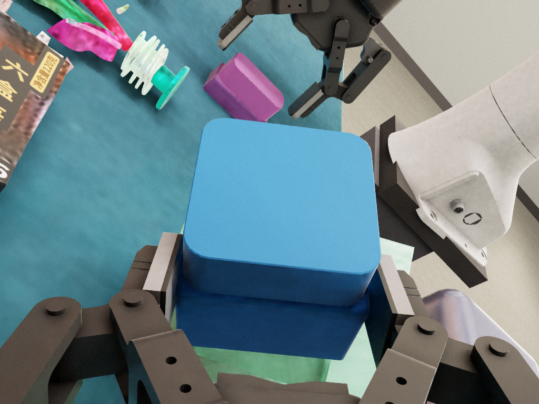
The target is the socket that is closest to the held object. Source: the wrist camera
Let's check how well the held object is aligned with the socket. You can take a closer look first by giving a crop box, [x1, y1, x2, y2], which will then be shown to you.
[90, 94, 400, 404]
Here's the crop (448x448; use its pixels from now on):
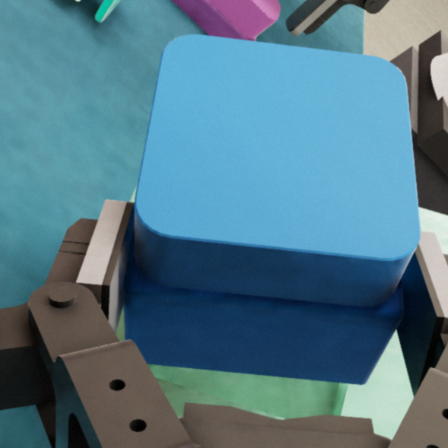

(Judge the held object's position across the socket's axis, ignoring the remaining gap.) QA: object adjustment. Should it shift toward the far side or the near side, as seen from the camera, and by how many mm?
Near side, 0.6 mm

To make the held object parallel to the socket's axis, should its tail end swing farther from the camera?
no

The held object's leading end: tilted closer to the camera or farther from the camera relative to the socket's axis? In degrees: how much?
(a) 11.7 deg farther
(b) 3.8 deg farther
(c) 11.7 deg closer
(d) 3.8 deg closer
c

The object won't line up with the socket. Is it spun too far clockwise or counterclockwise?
It's spun 12.8° too far counterclockwise.

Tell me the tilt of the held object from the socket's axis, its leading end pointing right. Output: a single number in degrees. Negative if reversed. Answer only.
-2.5

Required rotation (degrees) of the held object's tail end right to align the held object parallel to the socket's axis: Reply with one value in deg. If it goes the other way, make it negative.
-2.5

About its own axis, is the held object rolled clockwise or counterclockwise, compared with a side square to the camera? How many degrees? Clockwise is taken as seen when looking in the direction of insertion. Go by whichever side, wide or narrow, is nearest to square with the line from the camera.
7.5 deg counterclockwise

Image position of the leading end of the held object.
[253, 268]

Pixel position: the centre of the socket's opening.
[259, 295]

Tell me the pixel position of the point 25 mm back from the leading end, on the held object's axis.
[264, 219]

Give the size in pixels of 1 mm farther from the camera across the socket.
3.0

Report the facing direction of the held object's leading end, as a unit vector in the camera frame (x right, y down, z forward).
[-0.12, 0.62, 0.77]

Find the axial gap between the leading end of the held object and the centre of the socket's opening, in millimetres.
23.1

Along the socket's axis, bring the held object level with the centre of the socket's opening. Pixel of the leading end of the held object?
[250, 292]

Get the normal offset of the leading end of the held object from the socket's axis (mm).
2.9
